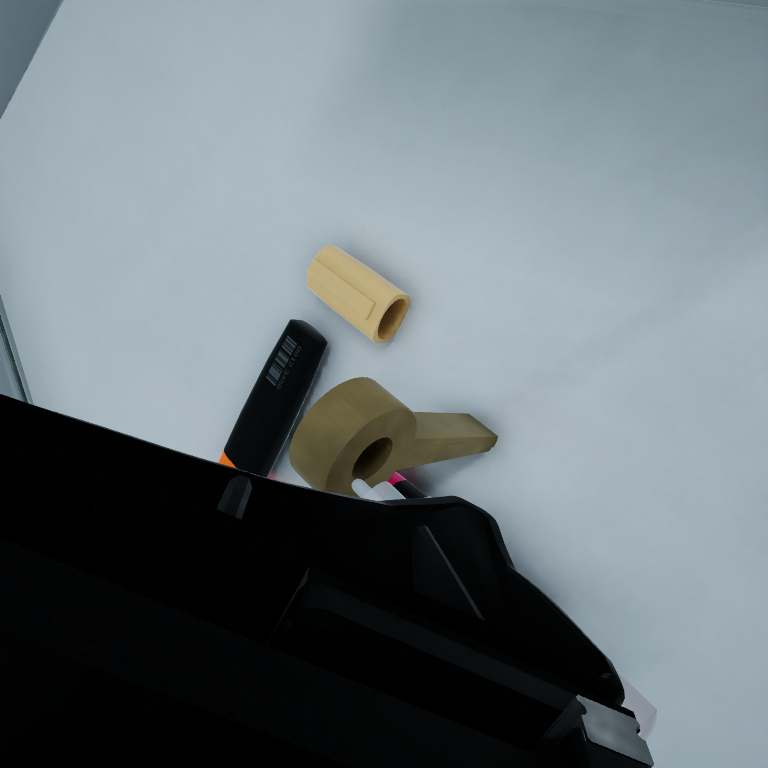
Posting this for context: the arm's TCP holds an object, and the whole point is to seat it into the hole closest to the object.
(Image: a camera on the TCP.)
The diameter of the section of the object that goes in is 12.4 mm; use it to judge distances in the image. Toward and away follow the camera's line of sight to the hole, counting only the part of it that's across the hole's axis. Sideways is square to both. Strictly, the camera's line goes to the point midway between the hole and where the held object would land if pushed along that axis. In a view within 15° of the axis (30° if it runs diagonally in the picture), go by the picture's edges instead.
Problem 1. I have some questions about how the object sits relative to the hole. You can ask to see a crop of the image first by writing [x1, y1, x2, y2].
[270, 390, 410, 530]
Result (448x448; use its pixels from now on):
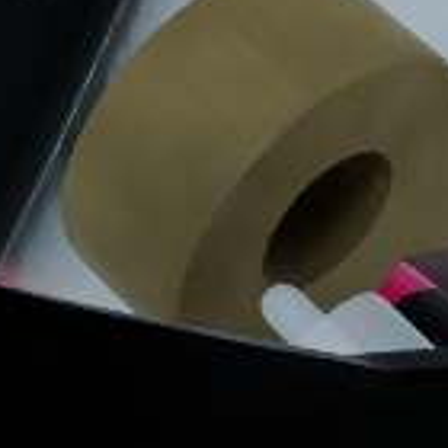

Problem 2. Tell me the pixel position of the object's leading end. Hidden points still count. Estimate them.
[268, 291]

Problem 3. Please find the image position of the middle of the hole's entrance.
[328, 221]

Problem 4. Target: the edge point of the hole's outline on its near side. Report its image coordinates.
[300, 193]

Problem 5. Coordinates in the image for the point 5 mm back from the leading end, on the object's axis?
[307, 329]

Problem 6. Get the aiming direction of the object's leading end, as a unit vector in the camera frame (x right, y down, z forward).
[-0.68, -0.58, 0.45]

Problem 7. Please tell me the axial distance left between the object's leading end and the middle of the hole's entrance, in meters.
0.0004 m

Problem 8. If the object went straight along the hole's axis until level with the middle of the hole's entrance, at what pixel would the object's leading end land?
[265, 288]

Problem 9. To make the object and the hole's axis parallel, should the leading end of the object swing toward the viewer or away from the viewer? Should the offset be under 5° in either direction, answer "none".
none

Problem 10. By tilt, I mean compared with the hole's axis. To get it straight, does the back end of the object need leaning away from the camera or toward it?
Toward the camera

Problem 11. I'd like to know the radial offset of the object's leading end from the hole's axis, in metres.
0.0079 m
